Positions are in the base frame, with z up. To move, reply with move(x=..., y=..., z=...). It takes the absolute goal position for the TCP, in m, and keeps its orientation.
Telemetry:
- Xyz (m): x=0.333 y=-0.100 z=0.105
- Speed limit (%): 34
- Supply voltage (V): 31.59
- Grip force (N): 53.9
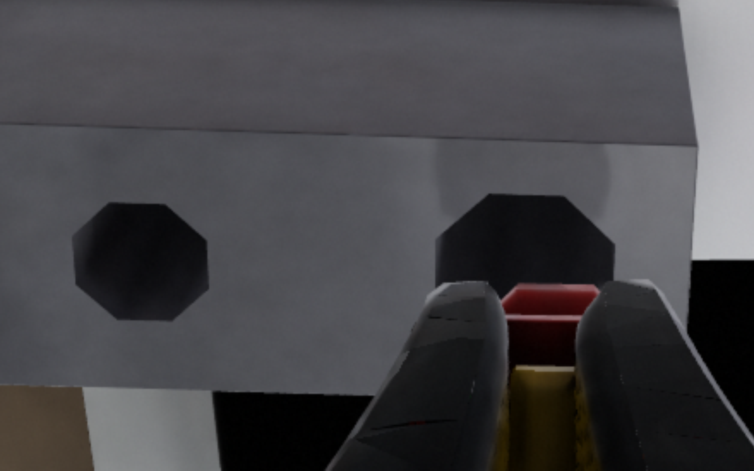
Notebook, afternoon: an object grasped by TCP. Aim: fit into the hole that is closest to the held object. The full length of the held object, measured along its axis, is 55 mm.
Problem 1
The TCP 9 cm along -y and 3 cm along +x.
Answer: move(x=0.363, y=-0.190, z=0.105)
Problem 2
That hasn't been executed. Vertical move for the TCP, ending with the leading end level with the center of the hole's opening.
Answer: move(x=0.333, y=-0.100, z=0.081)
